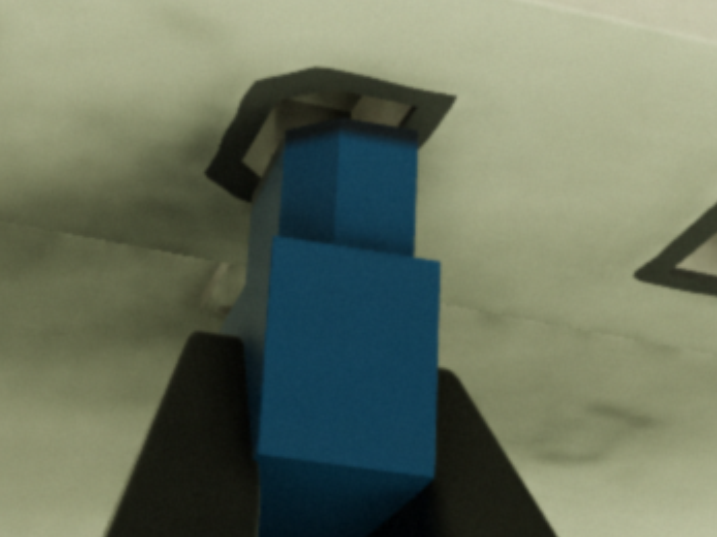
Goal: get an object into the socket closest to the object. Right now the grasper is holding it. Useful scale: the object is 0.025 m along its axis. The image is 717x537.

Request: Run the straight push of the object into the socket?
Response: Not yet. Move the object 0.8 mm to the left and 2.0 mm further from the camera. Then slide it straight in.
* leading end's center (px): (327,173)
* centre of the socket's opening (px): (318,147)
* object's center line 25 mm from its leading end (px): (307,504)
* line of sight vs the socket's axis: 63°
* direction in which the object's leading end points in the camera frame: [0.06, -0.89, 0.45]
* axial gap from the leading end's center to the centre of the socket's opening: 3.1 mm
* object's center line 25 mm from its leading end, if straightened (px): (299,503)
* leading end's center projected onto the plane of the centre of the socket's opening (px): (330,136)
